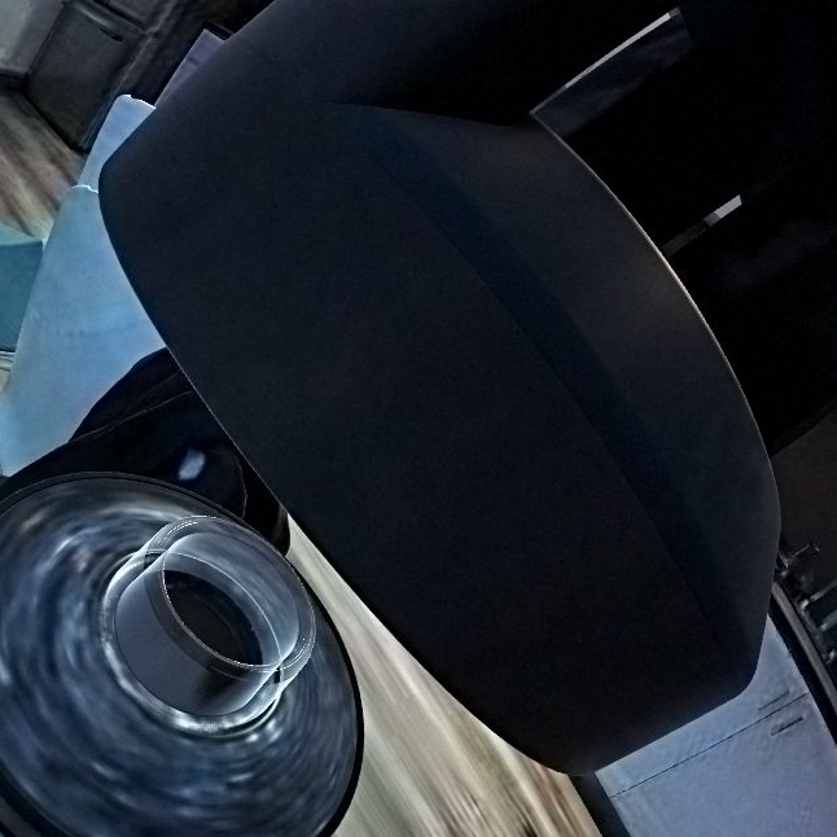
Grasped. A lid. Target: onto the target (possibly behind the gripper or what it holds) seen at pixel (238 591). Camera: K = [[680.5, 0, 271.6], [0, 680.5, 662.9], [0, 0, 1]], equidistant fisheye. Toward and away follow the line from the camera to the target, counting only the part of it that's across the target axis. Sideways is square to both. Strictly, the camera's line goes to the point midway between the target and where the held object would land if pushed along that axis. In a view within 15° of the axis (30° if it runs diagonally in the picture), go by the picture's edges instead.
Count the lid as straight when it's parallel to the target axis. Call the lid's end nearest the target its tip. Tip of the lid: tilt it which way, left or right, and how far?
7° to the right
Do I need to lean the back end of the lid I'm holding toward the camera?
Yes.
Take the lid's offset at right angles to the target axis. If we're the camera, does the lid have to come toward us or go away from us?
away from us
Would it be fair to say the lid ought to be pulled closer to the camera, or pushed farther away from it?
pushed
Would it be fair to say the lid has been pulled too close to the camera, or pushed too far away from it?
pulled
